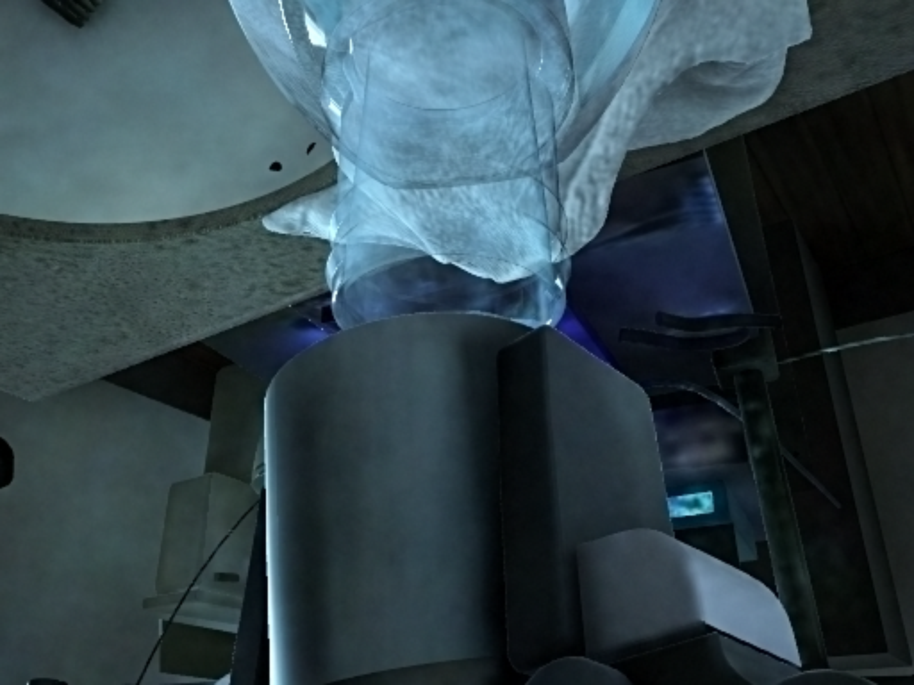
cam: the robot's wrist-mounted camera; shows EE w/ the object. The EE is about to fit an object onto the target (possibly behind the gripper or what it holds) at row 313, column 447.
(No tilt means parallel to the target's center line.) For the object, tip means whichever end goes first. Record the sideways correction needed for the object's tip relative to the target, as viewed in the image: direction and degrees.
Right, 6°

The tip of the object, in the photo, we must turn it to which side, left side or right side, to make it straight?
right

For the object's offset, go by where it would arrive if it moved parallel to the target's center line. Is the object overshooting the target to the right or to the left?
left

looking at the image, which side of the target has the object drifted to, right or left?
left

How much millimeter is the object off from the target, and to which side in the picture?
3 mm to the left

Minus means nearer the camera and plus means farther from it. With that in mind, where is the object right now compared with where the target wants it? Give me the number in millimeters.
-2 mm

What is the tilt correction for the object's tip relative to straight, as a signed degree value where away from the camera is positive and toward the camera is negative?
-6°

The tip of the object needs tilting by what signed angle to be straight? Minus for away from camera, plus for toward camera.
+6°

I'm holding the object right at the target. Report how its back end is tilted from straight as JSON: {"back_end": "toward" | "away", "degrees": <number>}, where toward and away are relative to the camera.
{"back_end": "toward", "degrees": 6}
